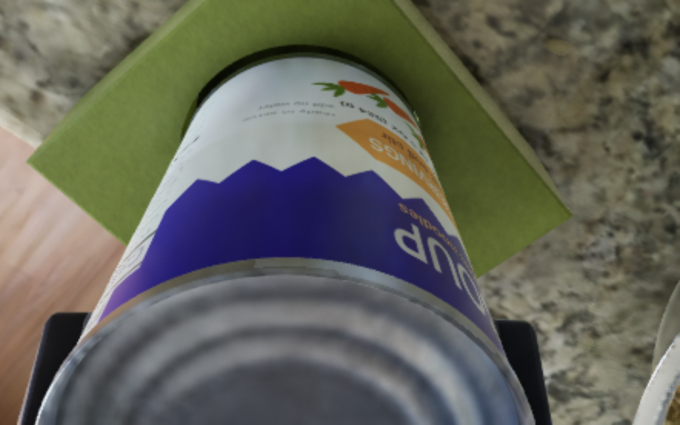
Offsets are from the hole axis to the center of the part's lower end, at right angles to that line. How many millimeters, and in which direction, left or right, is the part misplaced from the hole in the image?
1.0 mm, right

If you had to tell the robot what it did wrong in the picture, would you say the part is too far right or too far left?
I'd say it's too far right.

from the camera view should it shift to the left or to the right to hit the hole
to the left

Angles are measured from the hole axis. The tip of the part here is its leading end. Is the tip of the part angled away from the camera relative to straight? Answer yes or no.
yes

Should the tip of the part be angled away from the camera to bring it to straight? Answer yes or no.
no
